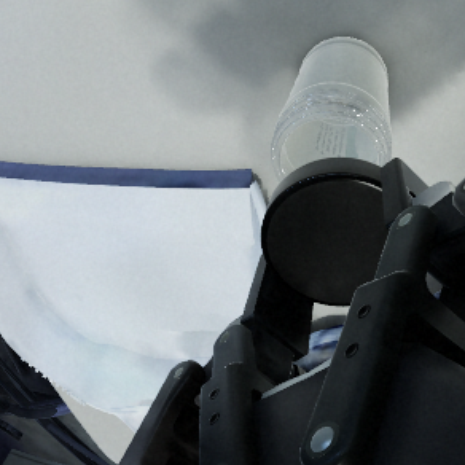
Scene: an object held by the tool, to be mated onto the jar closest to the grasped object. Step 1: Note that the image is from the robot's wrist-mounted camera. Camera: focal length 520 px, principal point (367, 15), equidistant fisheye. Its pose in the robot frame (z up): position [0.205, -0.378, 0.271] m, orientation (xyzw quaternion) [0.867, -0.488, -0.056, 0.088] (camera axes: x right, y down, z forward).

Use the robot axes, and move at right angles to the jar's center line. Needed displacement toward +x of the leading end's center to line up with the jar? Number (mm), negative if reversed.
3.6
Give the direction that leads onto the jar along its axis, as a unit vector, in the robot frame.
[0.00, 0.00, -1.00]
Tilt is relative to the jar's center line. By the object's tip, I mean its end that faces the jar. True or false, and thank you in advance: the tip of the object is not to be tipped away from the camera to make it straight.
True
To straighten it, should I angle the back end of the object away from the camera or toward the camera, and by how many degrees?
Away from the camera, 6 degrees
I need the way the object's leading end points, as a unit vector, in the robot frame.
[-0.10, -0.02, -0.99]
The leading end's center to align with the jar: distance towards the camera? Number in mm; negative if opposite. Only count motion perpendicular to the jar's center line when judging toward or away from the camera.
6.9
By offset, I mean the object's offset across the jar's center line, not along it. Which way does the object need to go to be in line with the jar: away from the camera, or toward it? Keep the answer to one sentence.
It needs to go toward the camera.
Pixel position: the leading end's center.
(341, 225)
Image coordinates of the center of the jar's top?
(328, 165)
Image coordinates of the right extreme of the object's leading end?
(416, 233)
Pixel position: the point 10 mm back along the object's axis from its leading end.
(340, 241)
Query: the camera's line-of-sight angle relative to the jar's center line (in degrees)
29°
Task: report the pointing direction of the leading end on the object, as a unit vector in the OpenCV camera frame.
[-0.02, -0.11, 0.99]
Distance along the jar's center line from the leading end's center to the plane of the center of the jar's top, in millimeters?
27.7 mm
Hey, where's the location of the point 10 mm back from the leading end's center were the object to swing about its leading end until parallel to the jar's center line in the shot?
(339, 243)
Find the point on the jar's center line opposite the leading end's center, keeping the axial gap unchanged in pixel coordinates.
(322, 205)
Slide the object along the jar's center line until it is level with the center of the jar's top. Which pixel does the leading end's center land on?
(345, 183)
